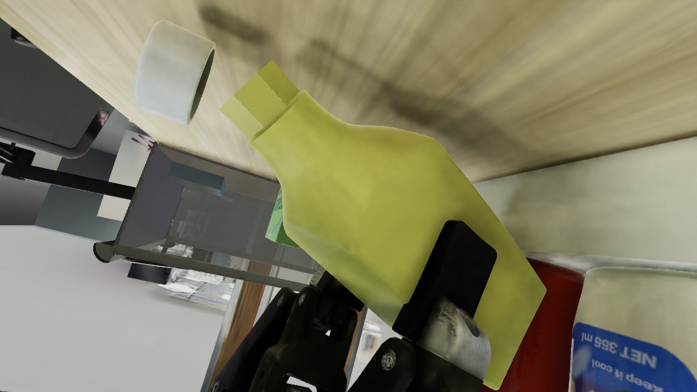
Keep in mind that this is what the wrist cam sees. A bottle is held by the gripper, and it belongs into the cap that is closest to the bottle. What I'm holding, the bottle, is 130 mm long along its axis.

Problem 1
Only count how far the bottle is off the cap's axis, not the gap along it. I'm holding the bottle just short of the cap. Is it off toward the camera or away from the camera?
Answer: It's off toward the camera.
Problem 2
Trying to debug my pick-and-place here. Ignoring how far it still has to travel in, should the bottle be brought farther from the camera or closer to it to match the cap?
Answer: Farther
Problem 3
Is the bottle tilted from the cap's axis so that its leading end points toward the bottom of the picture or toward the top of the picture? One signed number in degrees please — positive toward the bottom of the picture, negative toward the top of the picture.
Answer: -25
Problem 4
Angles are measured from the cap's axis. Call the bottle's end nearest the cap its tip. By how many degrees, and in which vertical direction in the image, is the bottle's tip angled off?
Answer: 25° up
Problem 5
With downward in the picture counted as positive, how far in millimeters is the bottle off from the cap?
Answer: -5 mm
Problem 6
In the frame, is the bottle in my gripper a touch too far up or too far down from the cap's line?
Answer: up
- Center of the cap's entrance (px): [201, 85]
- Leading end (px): [245, 84]
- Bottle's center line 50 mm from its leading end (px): [354, 198]
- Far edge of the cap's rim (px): [205, 85]
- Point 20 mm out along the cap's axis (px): [264, 110]
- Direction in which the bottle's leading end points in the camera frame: [-0.64, -0.67, -0.38]
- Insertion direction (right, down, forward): [-0.88, -0.30, -0.37]
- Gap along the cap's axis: 12 mm
